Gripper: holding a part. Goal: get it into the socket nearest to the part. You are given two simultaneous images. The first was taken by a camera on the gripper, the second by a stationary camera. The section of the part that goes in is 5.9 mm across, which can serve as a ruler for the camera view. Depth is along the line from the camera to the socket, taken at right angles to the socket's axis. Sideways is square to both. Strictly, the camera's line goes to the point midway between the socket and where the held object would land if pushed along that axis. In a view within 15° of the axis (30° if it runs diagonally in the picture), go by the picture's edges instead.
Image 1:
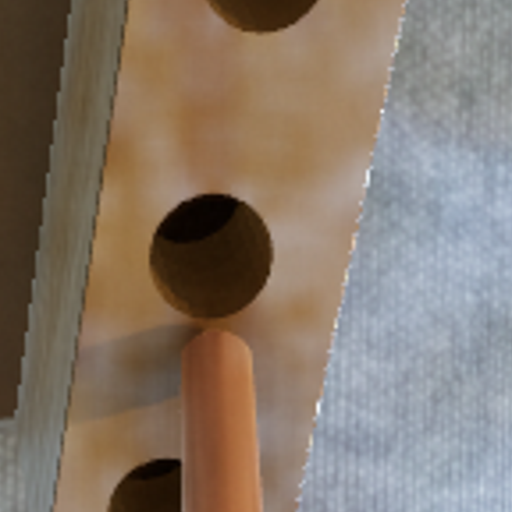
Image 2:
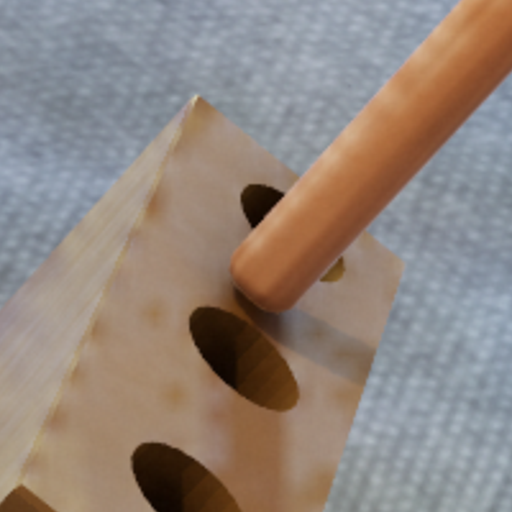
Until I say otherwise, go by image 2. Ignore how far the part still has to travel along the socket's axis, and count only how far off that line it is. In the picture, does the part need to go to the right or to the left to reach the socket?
It needs to go to the right.
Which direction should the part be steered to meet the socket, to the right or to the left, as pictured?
It should be steered to the right.
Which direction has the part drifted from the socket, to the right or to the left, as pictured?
It has drifted to the left.
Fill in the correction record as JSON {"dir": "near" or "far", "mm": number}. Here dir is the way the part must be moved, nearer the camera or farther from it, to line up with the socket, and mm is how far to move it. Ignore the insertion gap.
{"dir": "near", "mm": 7}
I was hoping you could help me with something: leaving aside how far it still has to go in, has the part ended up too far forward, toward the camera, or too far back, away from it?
back
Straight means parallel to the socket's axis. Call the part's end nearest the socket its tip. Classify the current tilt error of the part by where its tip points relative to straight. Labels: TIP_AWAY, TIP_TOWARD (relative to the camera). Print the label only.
TIP_TOWARD
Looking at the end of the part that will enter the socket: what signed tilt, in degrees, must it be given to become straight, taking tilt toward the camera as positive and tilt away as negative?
-16°
